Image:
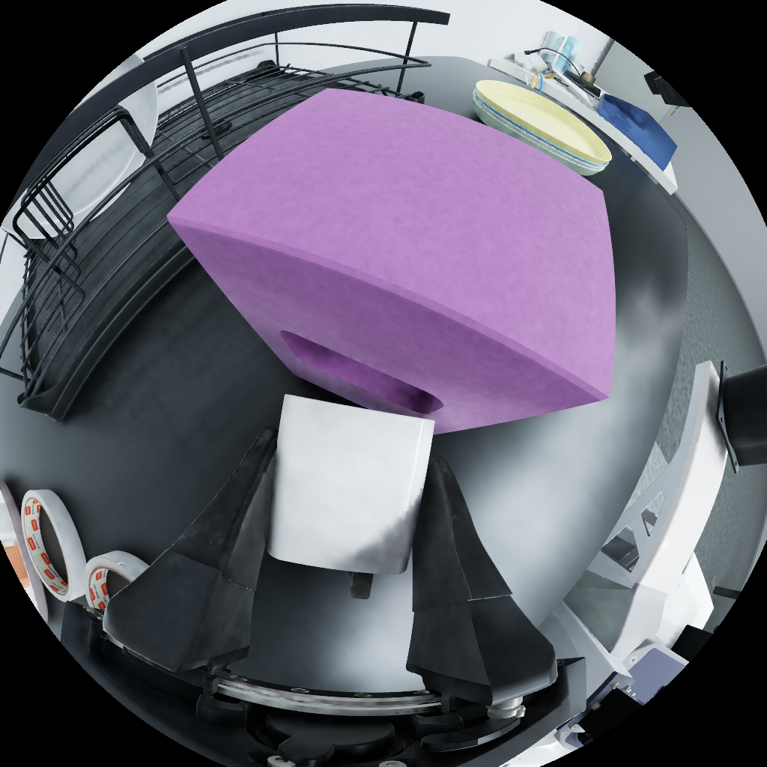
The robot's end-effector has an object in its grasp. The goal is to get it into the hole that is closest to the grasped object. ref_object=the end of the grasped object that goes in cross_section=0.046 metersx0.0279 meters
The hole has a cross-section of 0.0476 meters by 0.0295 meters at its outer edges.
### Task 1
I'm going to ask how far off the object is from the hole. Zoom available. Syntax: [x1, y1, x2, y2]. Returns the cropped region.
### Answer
[180, 310, 540, 670]
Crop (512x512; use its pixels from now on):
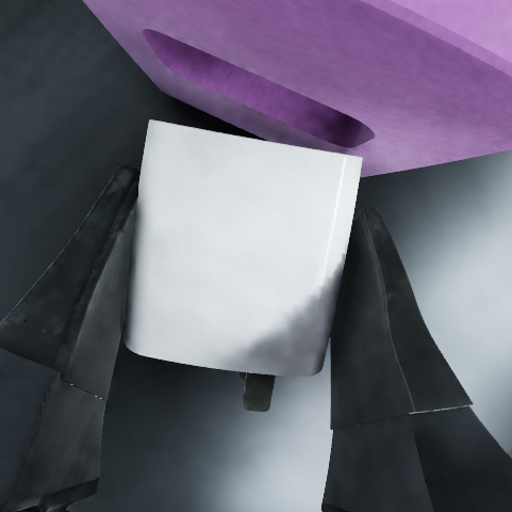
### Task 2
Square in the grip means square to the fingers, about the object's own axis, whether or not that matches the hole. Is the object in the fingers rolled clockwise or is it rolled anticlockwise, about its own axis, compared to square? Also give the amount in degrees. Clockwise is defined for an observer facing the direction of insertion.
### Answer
Anticlockwise, 0.2 deg
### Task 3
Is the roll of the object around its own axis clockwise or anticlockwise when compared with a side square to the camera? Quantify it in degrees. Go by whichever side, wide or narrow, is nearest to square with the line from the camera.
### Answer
Clockwise, 2.9 deg
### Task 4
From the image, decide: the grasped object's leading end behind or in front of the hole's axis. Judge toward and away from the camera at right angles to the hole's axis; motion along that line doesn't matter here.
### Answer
Behind
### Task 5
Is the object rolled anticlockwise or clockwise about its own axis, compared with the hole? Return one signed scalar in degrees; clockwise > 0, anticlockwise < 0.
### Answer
5.3
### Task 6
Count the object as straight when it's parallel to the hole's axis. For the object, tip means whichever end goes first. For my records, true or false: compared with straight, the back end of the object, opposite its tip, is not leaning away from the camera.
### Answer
False
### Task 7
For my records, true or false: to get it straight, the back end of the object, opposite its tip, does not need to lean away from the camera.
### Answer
True
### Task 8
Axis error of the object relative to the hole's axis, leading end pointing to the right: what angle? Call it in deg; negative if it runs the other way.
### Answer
-14.7
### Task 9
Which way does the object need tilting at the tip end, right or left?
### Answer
Right
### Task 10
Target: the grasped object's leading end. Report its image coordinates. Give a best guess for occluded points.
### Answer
(255, 139)
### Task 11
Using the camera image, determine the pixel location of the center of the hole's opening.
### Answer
(255, 95)
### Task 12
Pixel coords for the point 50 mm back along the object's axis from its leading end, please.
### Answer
(222, 341)
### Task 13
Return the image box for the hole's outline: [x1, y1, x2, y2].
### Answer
[141, 30, 372, 147]
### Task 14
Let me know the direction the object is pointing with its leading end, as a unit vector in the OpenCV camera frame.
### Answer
[0.17, -0.98, 0.11]
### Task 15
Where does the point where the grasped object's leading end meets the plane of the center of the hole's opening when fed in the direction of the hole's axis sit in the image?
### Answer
(267, 112)
